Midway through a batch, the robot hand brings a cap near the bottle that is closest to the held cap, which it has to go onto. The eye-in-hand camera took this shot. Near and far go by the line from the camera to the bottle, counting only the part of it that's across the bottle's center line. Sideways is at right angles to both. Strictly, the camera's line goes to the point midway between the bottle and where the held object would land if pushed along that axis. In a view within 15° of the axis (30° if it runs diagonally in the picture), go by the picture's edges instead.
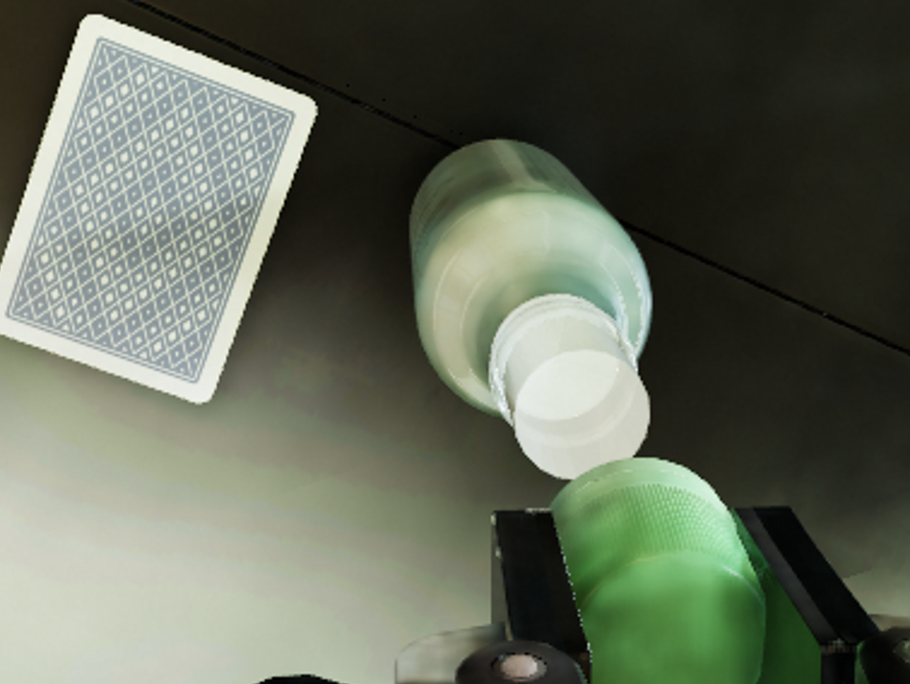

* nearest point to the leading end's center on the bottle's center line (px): [617, 498]

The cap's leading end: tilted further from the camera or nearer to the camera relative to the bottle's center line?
nearer

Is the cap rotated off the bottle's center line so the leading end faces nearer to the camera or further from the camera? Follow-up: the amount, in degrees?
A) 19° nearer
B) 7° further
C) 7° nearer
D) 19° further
C
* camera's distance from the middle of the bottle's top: 20.4 cm
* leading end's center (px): [632, 543]
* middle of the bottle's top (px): [581, 415]
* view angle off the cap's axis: 33°
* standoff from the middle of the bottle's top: 33.3 mm

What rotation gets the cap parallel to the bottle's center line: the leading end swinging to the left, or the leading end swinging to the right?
left
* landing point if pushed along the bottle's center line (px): [594, 453]

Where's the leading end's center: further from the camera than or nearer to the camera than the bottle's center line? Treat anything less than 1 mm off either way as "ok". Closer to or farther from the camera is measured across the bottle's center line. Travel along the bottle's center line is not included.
further

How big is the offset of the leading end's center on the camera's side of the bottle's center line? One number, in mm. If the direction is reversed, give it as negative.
-6.5
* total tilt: 7°
